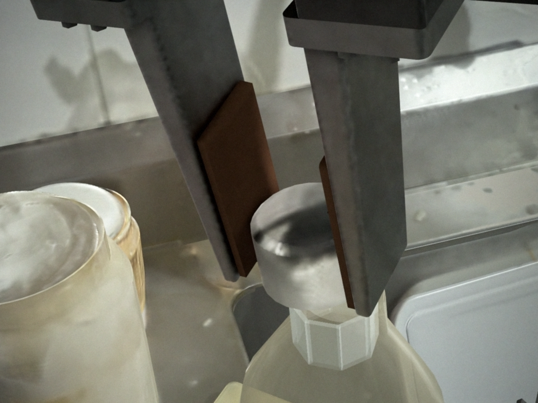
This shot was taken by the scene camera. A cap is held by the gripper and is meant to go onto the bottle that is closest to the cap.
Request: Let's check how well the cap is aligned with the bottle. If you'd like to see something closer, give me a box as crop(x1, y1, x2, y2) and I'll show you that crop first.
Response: crop(180, 180, 380, 380)
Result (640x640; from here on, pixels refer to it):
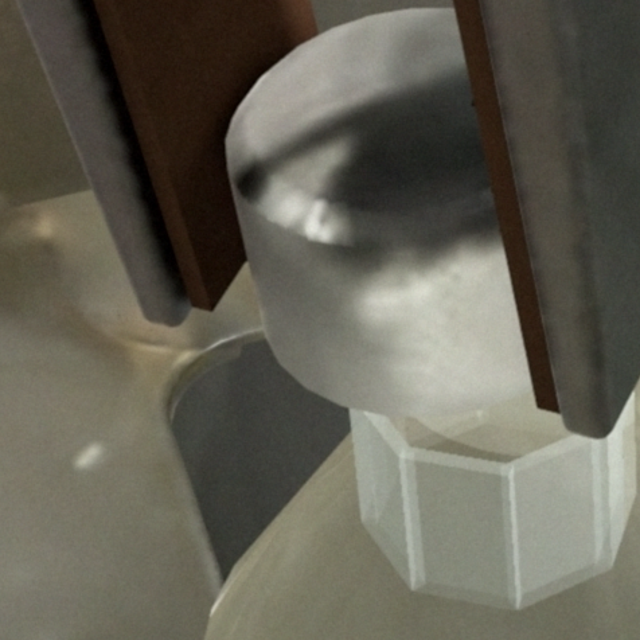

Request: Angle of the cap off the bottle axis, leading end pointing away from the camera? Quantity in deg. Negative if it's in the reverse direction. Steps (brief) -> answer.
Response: Leading end at [437, 290]
20 mm back along its center line: [405, 104]
If it were straight, that would be at [424, 101]
The difference has a component of 2.0 px closer to the camera
At about 7.55 px/mm, that's 2.0 / 7.55 = 0.3 mm
Its top leans asin(0.3 / 20) = 1° that way, so its leading end points farther from the camera
Final answer: 1

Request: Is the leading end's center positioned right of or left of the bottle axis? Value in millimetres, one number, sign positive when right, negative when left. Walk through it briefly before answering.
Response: Leading end at [437, 290], bottle at [491, 374]
Gap along the axis ≈ 10.1 mm
Pushed straight on, it lands at [443, 379]
Its miss has a component of 48.2 px left
Scale that way ≈ 11.61 px/mm
Offset = 48.2 / 11.61 = 4.2 mm
Final answer: -4.2

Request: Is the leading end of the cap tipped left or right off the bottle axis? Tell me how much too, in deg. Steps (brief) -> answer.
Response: Leading end at [437, 290]
20 mm back along its center line: [405, 104]
If it were straight, that would be at [424, 101]
The difference has a component of 19.3 px left
At about 12.55 px/mm, that's 19.3 / 12.55 = 1.5 mm
Its top leans asin(1.5 / 20) = 4° that way, so its leading end points right
Final answer: right, 4°

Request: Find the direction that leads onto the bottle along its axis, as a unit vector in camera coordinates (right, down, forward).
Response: [0.08, 0.80, 0.59]

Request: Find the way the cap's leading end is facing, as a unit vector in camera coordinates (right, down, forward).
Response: [0.16, 0.79, 0.59]
